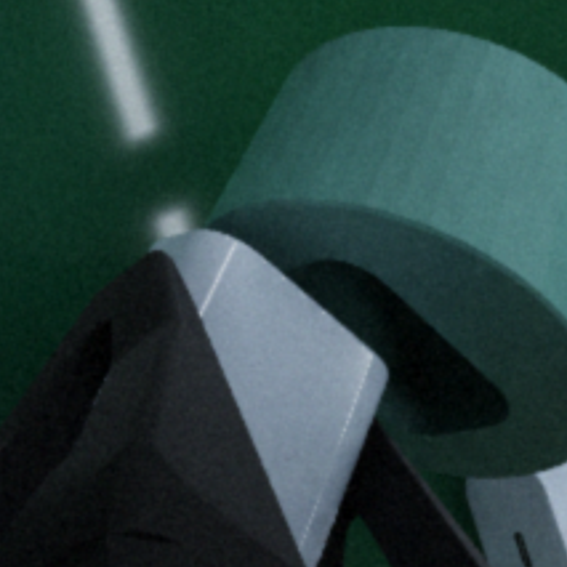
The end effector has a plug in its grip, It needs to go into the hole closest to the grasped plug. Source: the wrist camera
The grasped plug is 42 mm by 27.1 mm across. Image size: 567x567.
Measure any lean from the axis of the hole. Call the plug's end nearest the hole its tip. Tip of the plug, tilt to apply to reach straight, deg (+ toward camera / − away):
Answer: -8.1°

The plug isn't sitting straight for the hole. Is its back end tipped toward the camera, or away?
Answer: Away

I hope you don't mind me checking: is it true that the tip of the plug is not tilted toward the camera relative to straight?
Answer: No

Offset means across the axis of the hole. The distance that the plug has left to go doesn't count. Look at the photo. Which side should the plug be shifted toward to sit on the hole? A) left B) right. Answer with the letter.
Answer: B

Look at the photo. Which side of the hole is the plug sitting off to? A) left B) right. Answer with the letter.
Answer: A

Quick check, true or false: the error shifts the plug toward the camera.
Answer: True

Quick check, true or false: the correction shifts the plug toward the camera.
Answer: False

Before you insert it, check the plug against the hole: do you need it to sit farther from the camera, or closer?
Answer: Farther

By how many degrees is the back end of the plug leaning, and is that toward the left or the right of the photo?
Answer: 1.6°, toward the left.

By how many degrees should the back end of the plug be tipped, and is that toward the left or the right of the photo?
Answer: 1.6°, toward the right.

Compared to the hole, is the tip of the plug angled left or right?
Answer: Right.

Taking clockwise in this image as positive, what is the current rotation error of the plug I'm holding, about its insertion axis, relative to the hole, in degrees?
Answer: +2.5°

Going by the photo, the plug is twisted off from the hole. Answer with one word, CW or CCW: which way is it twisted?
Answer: CW

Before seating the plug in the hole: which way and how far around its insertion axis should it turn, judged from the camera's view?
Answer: counterclockwise 2.5°
